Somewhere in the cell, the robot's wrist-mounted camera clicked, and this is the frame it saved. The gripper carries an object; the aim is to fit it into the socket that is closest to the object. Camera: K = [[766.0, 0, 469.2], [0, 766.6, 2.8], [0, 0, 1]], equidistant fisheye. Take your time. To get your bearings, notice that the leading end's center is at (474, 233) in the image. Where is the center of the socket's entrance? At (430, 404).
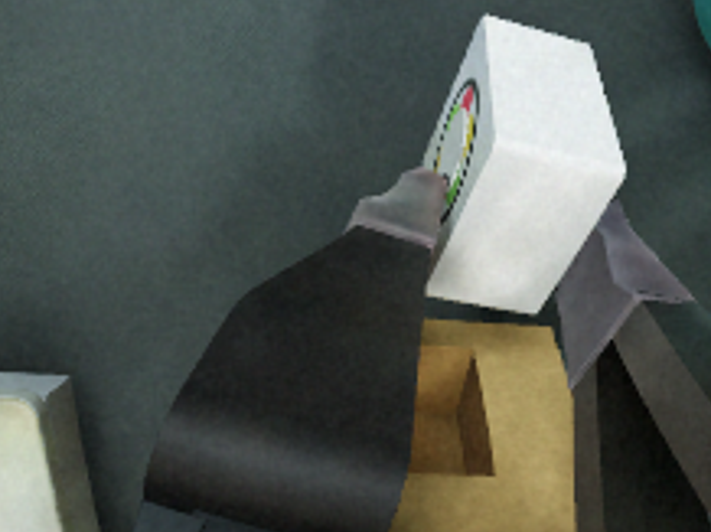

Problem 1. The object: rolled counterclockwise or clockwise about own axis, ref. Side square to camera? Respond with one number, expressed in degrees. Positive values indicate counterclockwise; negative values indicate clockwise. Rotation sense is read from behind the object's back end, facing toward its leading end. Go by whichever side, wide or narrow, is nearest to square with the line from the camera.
21
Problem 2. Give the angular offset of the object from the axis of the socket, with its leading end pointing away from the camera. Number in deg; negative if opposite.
12
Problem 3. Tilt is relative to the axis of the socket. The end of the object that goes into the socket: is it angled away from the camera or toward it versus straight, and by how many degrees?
Away from the camera, 12°
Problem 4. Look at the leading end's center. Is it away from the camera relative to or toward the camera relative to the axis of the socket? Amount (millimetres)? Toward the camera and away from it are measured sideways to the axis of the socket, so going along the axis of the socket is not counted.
Away, 12 mm
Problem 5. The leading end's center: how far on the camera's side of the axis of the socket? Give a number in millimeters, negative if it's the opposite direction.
-12
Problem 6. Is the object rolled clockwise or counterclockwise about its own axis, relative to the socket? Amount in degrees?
Clockwise, 1°
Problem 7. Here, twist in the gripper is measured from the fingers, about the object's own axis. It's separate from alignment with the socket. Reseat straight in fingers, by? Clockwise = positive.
+5°
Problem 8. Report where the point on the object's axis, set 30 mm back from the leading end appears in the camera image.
(532, 118)
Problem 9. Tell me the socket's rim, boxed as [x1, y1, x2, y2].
[374, 340, 497, 476]
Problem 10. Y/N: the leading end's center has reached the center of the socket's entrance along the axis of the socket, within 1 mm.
No
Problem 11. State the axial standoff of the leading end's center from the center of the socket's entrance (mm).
36 mm
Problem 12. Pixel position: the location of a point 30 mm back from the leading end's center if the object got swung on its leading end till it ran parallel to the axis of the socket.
(505, 93)
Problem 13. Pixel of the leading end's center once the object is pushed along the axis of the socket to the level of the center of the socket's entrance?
(443, 367)
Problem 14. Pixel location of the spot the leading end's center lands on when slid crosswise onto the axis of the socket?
(461, 268)
